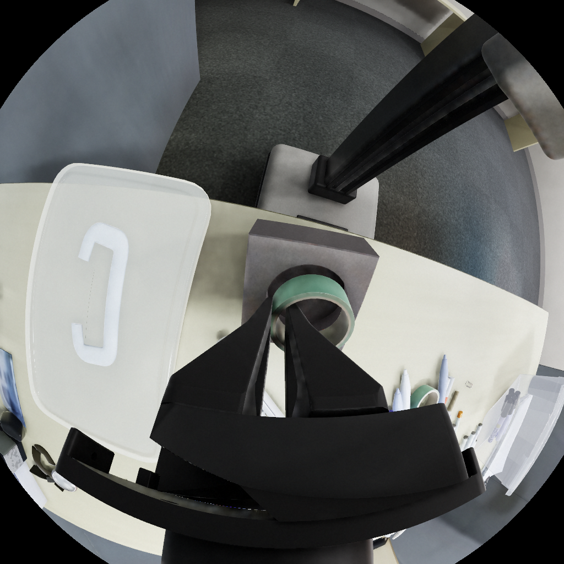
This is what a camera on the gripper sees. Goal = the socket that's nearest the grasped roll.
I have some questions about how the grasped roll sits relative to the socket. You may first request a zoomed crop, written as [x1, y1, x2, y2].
[240, 220, 380, 360]
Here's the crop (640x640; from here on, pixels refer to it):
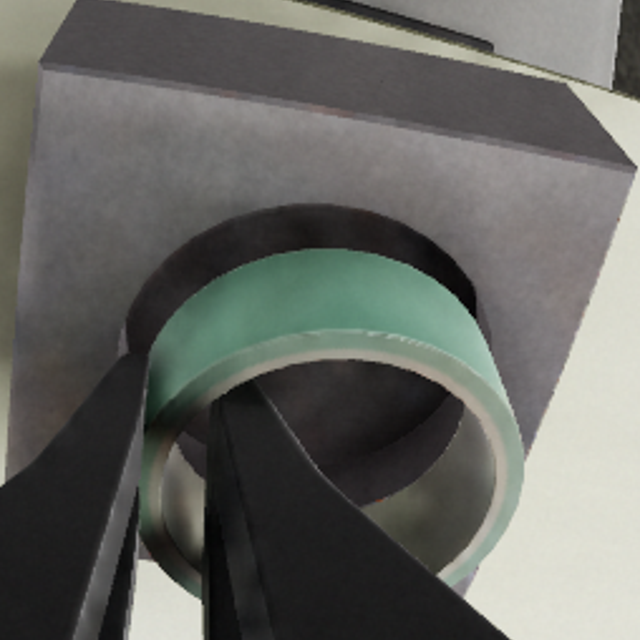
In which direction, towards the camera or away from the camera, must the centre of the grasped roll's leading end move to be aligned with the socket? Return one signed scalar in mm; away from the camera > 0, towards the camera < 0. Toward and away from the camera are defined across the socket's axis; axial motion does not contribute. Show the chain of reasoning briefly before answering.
Leading end at (317, 405), socket at (306, 375)
Gap along the axis ≈ 3.2 mm
Pushed straight in, it lands at (316, 389)
Its miss has a component of 15.6 px away from the camera
Scale that way ≈ 6.67 px/mm
Offset = 15.6 / 6.67 = 2.3 mm
=> -2.3
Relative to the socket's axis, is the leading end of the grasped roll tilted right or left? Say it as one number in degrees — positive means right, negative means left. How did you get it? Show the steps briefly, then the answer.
Leading end at (317, 405)
10 mm back along its center line: (324, 457)
If it were straight, that would be at (322, 457)
The difference has a component of 1.8 px right
At about 8.89 px/mm, that's 1.8 / 8.89 = 0.2 mm
Its back end leans asin(0.2 / 10) = 1° that way, so its leading end points left
=> -1
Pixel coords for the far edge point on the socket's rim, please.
(318, 514)
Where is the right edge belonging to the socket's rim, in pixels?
(492, 356)
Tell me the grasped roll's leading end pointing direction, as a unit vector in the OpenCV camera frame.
[0.02, -0.50, 0.87]
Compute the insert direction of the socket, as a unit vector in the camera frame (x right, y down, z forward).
[0.04, -0.49, 0.87]
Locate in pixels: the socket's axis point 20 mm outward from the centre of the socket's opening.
(315, 481)
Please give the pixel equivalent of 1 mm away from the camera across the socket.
6.7
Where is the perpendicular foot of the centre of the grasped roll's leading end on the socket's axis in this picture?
(307, 390)
